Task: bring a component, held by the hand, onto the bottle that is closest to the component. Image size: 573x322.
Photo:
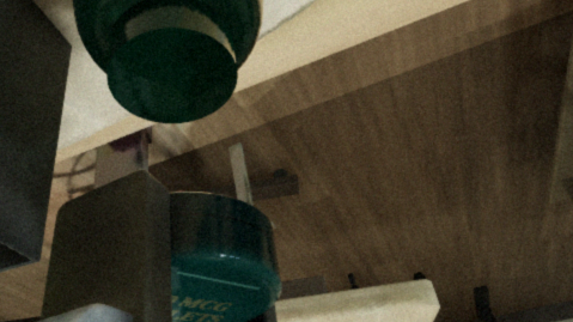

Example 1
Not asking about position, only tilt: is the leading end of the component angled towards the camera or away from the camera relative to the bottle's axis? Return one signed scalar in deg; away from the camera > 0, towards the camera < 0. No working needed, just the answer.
1
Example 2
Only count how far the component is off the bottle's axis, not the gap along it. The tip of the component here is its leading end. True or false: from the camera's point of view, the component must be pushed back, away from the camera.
False
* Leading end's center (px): [181, 241]
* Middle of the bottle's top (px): [172, 80]
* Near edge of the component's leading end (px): [179, 189]
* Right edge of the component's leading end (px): [272, 236]
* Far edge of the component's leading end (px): [183, 279]
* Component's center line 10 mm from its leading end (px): [183, 285]
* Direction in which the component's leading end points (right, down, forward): [-0.08, -0.79, 0.61]
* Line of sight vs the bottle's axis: 44°
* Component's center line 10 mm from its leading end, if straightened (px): [183, 285]
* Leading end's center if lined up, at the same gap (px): [178, 205]
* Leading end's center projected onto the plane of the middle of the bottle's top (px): [176, 122]
